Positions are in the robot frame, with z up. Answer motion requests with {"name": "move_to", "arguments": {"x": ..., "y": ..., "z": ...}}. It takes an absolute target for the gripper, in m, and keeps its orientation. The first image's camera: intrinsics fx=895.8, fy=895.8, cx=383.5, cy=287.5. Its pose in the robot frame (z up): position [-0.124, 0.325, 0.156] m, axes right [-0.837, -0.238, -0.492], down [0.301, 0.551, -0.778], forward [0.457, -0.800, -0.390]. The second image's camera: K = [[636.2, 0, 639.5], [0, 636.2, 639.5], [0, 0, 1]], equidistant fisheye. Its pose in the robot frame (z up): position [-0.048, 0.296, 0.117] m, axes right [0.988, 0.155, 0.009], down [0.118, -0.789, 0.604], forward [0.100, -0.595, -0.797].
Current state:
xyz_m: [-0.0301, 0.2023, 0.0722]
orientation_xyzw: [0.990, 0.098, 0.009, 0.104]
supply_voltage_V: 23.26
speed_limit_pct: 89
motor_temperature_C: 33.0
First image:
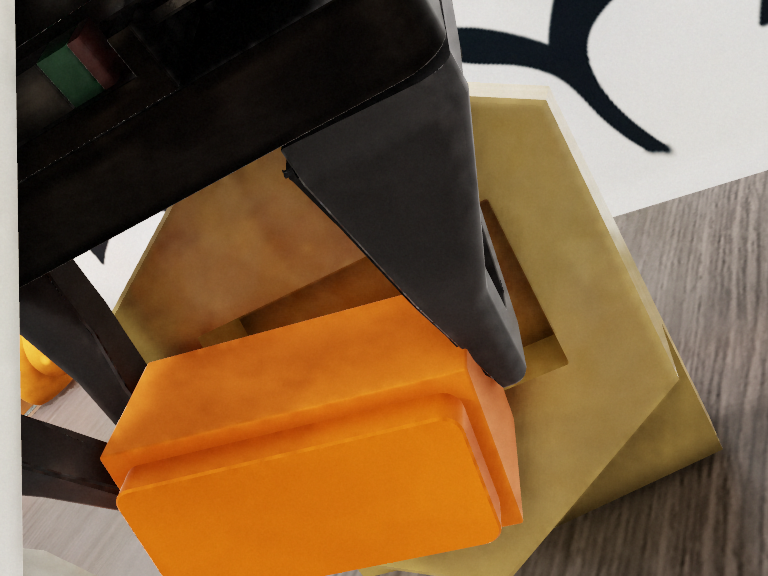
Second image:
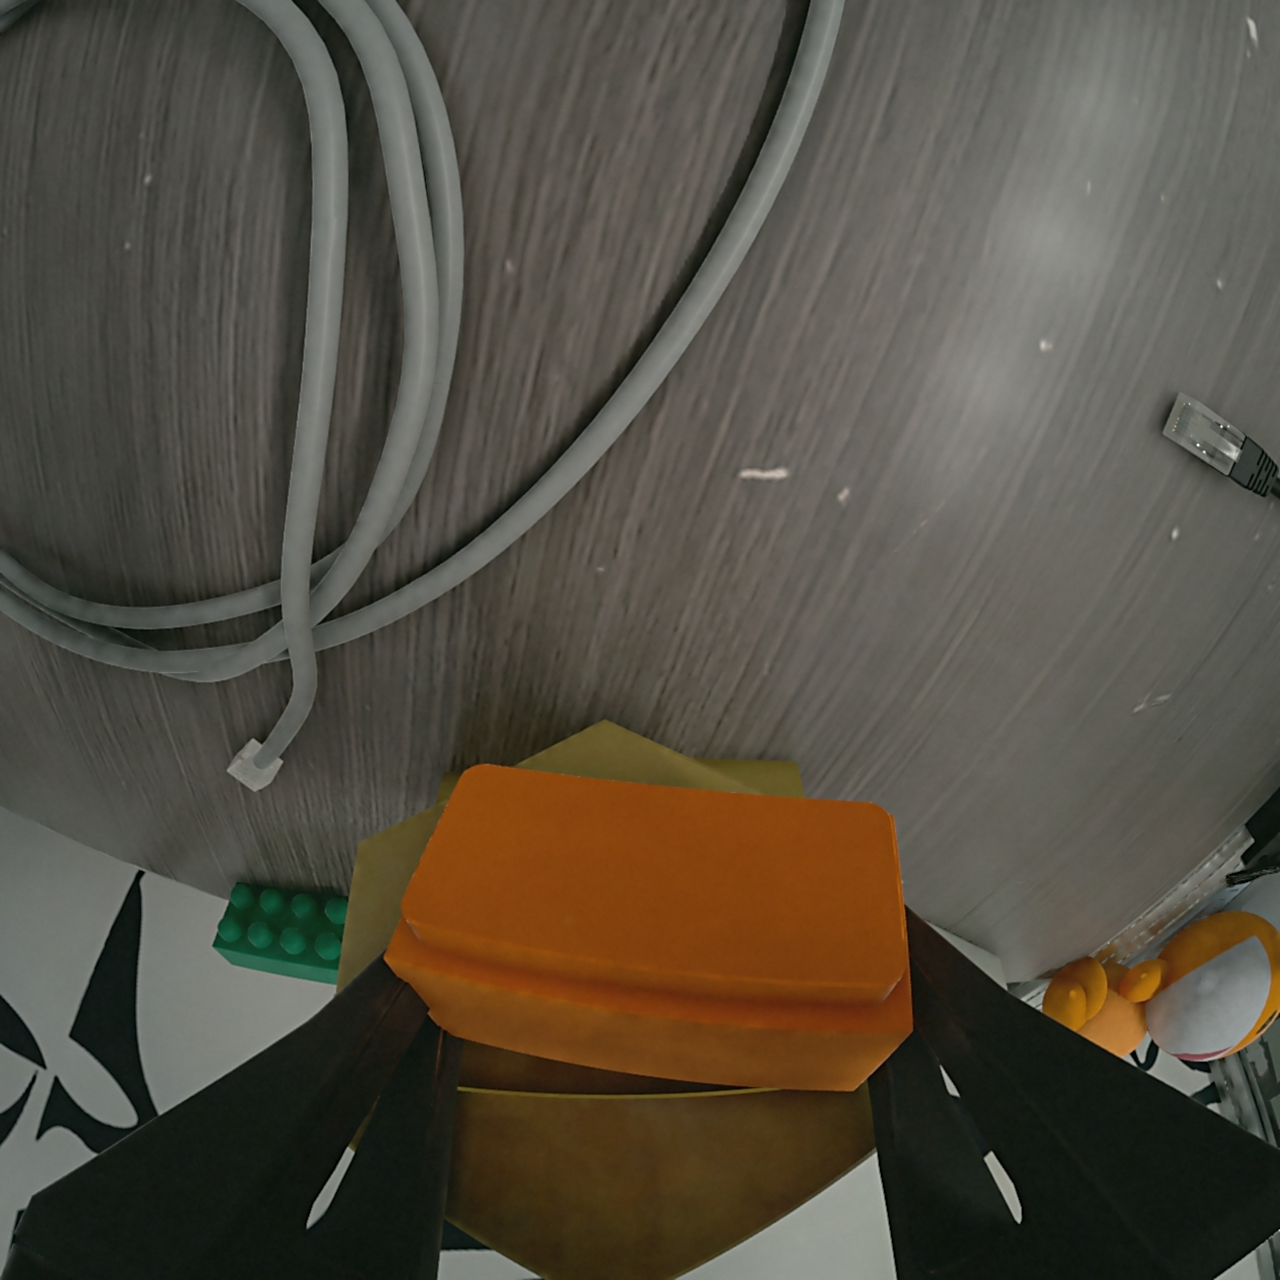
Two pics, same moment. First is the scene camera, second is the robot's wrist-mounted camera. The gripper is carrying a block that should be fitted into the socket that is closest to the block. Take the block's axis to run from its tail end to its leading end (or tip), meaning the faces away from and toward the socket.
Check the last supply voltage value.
23.26 V

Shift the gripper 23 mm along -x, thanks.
{"name": "move_to", "arguments": {"x": -0.0531, "y": 0.2023, "z": 0.0722}}

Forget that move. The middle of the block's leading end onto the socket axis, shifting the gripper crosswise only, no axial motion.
{"name": "move_to", "arguments": {"x": -0.0396, "y": 0.1999, "z": 0.0743}}
